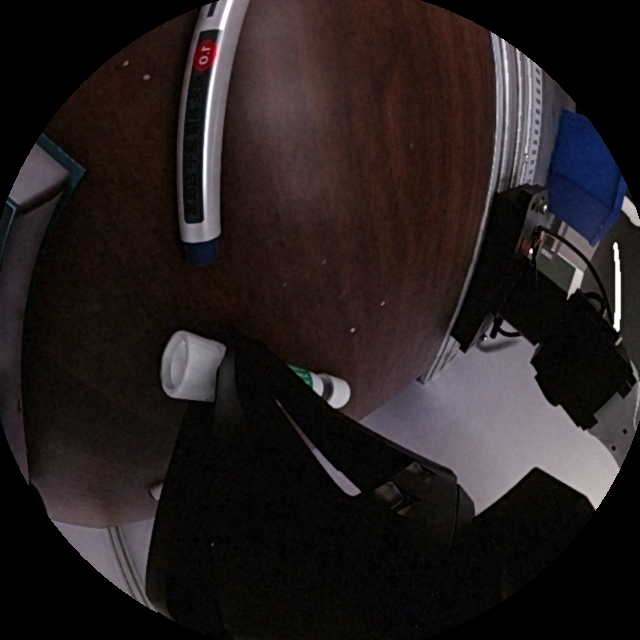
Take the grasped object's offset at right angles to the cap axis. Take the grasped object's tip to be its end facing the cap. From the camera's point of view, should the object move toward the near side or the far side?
Toward the far side.
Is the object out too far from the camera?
No
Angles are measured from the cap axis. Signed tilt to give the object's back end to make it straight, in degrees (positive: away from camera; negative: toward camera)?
+4°
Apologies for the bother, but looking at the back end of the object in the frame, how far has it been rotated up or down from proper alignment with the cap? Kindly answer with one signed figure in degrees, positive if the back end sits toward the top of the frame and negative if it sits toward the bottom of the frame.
-3°
